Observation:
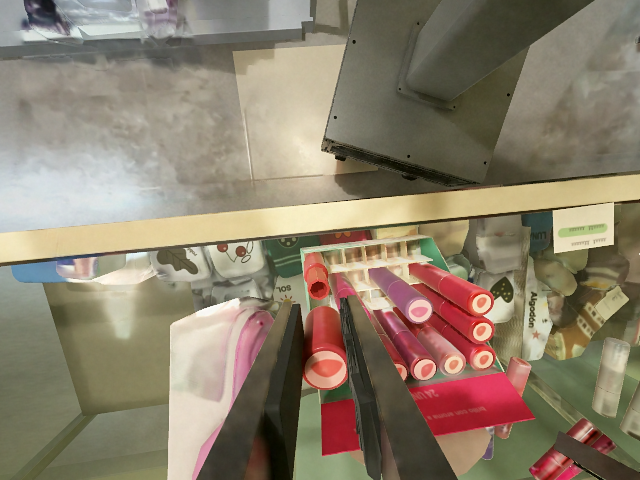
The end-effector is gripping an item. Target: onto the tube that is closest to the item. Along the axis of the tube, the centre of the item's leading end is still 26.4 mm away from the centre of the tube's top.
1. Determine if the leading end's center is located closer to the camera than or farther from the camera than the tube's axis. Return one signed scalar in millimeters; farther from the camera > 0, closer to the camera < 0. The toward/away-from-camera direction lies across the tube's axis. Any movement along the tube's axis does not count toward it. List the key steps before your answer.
Leading end at [323, 322], tube at [318, 289]
Gap along the axis ≈ 26.4 mm
Pushed straight on, it lands at [319, 299]
Its miss has a component of 9.8 px farther from the camera
Scale that way ≈ 1.66 px/mm
Offset = 9.8 / 1.66 = 5.9 mm
So: 5.9
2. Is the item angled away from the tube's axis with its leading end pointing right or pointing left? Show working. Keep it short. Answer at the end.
Leading end at [323, 322]
30 mm back along its center line: [325, 369]
If it were straight, that would be at [331, 368]
The difference has a component of 6.5 px left
At about 3.01 px/mm, that's 6.5 / 3.01 = 2.2 mm
Its tail end leans asin(2.2 / 30) = 4° that way, so its leading end points right
So: Right
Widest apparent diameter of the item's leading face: 37 px
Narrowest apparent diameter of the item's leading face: 34 px
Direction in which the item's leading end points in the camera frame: [0.00, -0.16, 0.99]
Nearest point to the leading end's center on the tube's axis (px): [322, 310]
